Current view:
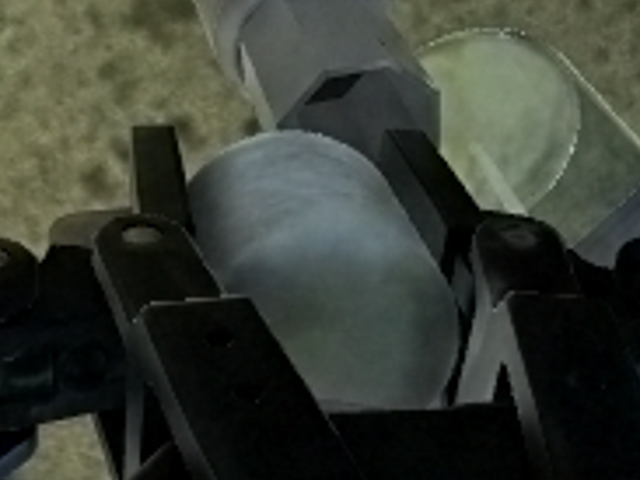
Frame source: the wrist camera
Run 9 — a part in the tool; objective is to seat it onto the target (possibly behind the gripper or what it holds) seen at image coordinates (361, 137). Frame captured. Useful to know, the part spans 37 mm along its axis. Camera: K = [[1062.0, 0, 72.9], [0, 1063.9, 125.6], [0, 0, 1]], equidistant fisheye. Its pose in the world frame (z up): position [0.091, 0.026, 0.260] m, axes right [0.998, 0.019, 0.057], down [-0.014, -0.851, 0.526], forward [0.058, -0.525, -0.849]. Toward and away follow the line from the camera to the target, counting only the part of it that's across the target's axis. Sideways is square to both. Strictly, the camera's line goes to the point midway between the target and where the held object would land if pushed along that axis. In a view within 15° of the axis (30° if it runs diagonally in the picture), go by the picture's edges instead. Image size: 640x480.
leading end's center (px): [283, 231]
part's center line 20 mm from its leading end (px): [305, 293]
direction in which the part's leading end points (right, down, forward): [0.03, -0.33, 0.94]
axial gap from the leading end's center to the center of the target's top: 15.7 mm
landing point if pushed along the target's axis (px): [263, 174]
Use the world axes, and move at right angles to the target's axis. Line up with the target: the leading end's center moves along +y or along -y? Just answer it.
+y
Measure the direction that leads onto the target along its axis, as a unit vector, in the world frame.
[0.00, 0.00, -1.00]
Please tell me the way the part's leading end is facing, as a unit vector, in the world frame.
[0.09, -0.21, -0.97]
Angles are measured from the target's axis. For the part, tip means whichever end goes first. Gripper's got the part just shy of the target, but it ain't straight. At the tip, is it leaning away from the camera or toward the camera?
Away
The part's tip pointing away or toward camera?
away
